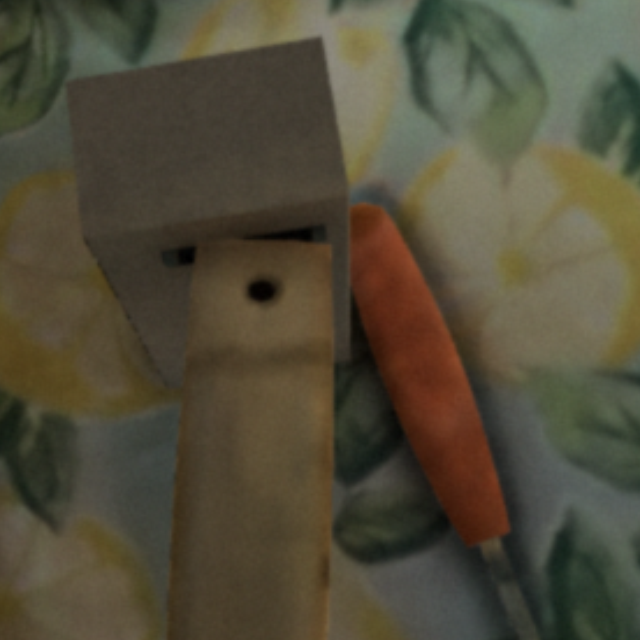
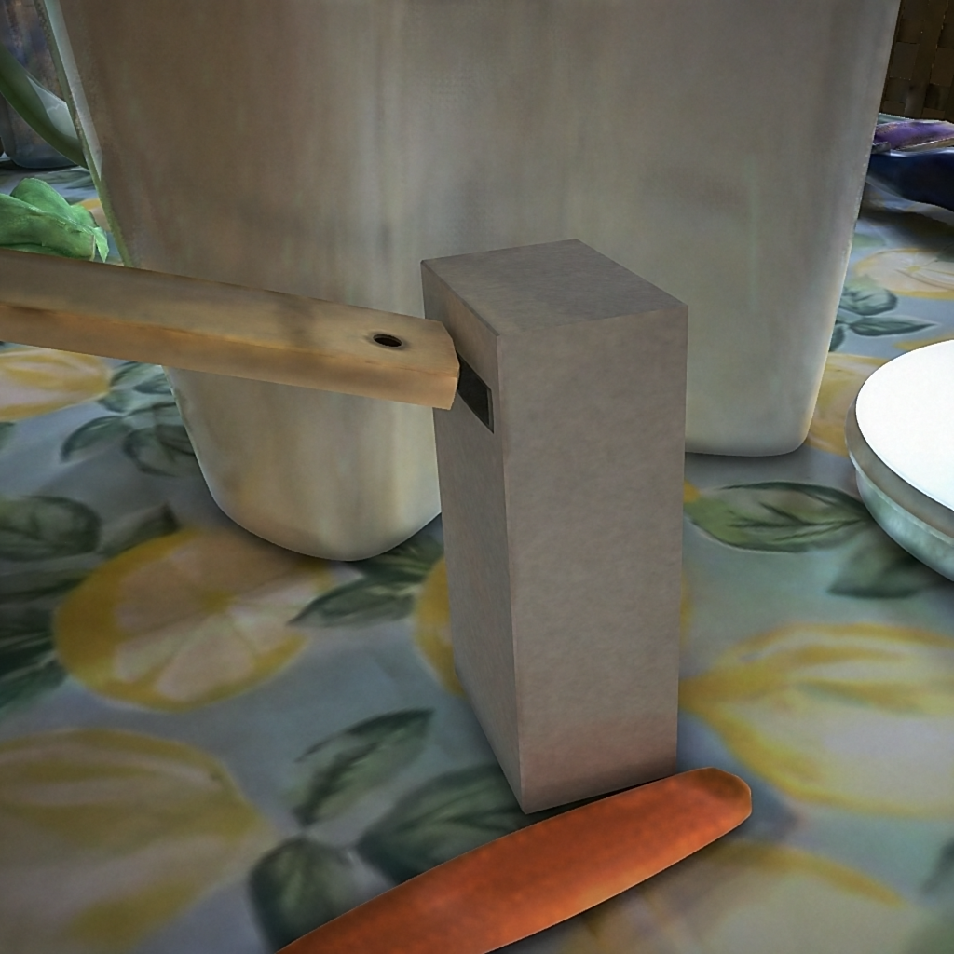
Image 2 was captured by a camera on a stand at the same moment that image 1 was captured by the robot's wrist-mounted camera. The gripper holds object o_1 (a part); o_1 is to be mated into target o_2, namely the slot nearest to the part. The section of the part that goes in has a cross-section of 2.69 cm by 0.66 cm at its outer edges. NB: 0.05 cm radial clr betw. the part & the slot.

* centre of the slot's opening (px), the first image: [244, 247]
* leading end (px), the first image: [262, 247]
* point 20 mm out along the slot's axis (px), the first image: [258, 341]
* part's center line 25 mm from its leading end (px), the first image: [258, 353]
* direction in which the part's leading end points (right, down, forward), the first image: [0.03, -0.86, 0.51]
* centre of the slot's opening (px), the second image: [465, 382]
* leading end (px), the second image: [454, 366]
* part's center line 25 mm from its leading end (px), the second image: [314, 343]
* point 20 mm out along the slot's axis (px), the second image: [358, 400]
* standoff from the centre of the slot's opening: 2.8 mm
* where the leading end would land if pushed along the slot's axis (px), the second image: [469, 363]
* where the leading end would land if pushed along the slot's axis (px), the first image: [260, 234]
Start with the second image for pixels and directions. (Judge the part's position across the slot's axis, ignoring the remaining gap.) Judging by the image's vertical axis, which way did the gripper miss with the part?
Up
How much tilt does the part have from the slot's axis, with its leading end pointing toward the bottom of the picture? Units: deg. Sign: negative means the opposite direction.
18
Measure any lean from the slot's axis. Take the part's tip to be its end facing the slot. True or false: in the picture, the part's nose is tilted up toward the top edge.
False
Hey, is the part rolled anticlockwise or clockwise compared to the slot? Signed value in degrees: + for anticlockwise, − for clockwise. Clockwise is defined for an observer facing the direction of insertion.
-5
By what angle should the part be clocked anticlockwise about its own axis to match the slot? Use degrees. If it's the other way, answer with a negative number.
5
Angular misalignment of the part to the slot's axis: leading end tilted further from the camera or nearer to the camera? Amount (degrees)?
2 degrees nearer
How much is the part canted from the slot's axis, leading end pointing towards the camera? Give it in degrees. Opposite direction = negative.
2
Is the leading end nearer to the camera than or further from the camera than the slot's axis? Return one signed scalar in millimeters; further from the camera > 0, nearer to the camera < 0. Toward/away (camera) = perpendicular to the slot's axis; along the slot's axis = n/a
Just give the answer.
-5.1
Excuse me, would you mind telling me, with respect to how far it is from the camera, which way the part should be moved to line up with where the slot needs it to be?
Farther from the camera
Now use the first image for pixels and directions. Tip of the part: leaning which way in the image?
Right
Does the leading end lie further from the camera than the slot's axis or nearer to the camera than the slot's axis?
nearer
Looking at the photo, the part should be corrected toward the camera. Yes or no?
No
